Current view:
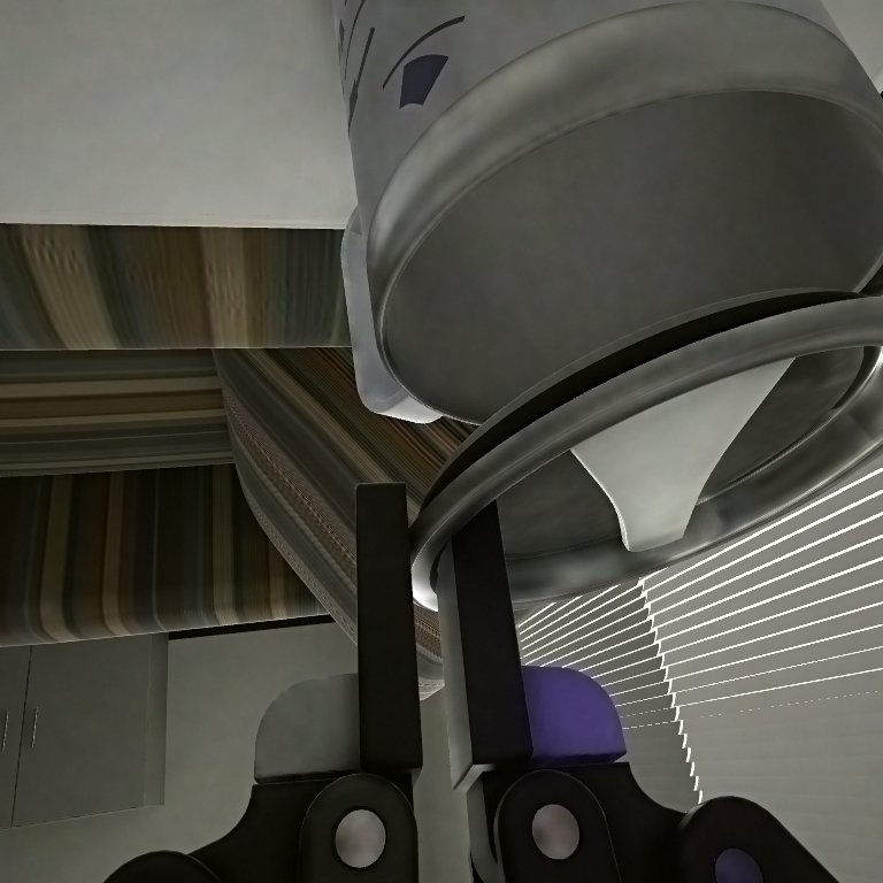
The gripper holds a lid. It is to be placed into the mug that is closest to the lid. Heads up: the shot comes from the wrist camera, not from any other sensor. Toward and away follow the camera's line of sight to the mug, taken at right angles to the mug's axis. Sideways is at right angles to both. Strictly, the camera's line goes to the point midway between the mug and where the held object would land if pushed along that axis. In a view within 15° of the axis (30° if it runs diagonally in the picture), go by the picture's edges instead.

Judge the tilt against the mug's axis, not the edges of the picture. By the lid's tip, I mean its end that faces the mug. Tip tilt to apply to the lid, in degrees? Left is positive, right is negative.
-9°
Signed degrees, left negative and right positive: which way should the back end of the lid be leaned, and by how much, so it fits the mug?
-9°
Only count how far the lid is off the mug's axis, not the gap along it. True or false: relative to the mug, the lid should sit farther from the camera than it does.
False
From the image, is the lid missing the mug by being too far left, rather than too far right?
Yes
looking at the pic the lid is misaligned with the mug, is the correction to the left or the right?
to the right
